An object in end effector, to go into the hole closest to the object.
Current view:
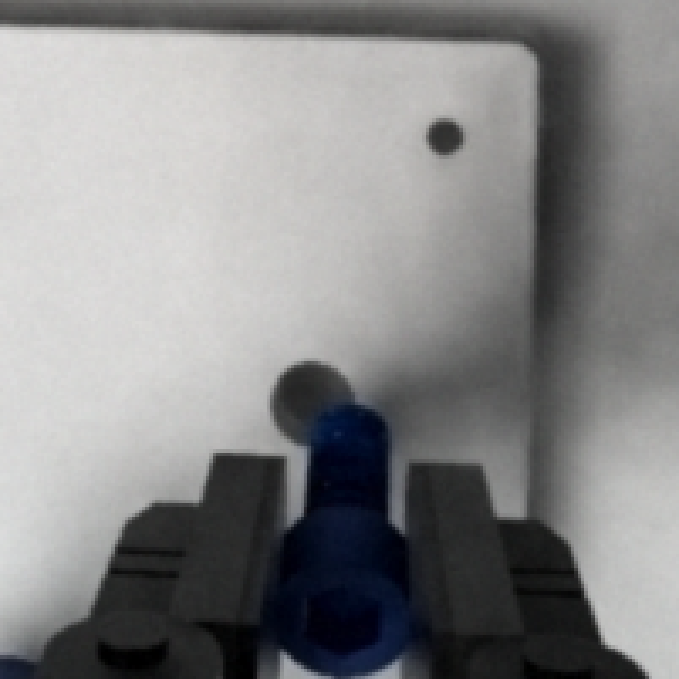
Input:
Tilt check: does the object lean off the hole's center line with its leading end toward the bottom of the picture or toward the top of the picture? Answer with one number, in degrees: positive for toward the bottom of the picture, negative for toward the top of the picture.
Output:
-21

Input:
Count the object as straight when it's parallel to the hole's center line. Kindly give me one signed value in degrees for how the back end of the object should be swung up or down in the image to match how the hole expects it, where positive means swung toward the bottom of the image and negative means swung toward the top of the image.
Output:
-21°

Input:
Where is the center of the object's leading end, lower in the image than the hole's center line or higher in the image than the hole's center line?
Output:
lower

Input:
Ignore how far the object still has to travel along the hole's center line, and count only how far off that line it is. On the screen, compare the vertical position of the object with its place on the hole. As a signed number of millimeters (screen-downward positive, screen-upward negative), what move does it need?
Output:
-1.9 mm

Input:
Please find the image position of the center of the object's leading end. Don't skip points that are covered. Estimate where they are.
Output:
(350, 435)

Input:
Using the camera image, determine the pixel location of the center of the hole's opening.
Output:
(313, 404)

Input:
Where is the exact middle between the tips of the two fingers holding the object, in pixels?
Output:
(342, 593)

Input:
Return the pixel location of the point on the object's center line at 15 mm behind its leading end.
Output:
(346, 527)

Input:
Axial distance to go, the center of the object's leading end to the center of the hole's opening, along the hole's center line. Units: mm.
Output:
Unclear when looking along the axis: roughly 0 to 16 mm. A side view would help.

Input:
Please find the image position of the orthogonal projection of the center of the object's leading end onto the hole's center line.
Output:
(308, 415)
